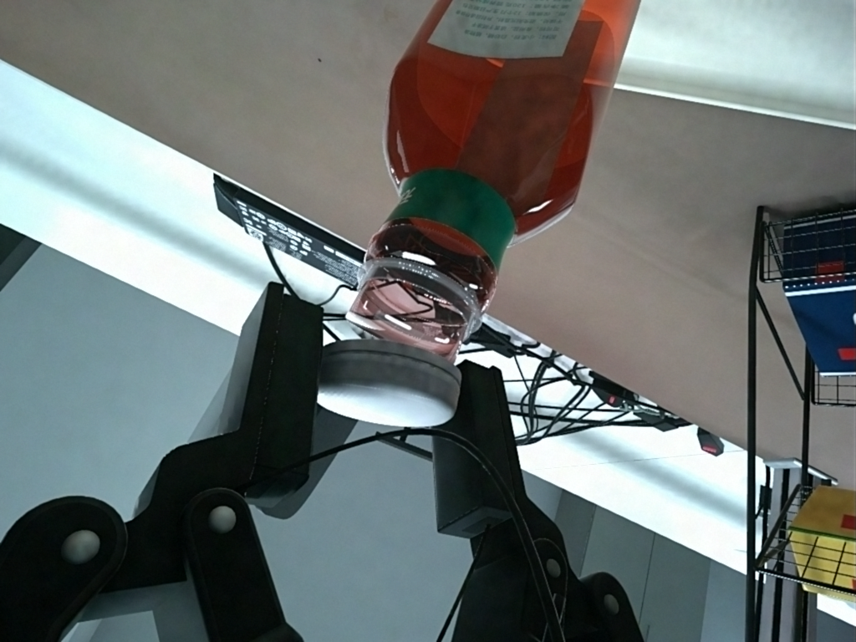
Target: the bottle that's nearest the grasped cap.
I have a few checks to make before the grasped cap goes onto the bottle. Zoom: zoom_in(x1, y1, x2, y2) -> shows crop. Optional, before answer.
zoom_in(290, 230, 580, 520)
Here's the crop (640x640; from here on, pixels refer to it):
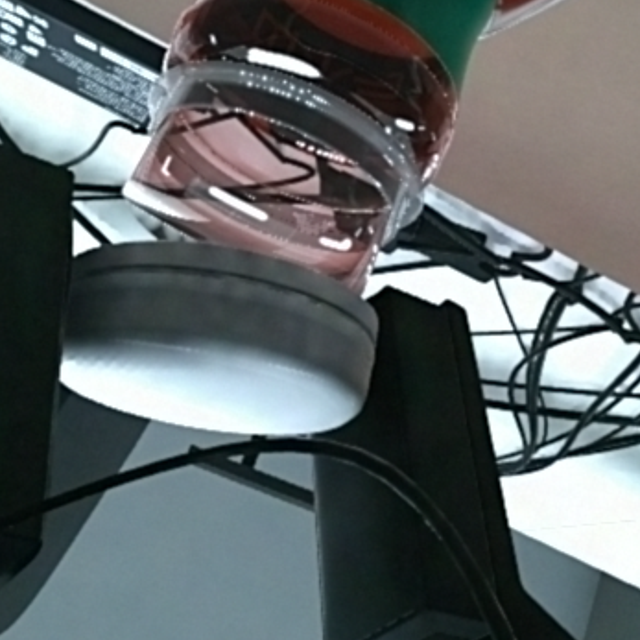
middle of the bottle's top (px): (242, 244)
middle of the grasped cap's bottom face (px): (219, 303)
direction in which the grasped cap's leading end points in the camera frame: [0.13, -0.90, 0.42]
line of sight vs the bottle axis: 70°
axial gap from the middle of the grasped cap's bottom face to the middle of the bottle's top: 11.0 mm
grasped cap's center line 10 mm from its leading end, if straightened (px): (186, 376)
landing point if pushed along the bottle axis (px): (252, 229)

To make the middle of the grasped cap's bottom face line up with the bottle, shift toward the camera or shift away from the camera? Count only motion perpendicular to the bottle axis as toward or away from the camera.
away

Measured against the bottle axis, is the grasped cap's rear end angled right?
yes

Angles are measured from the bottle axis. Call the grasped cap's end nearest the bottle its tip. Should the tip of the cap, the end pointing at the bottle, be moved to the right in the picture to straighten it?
Yes
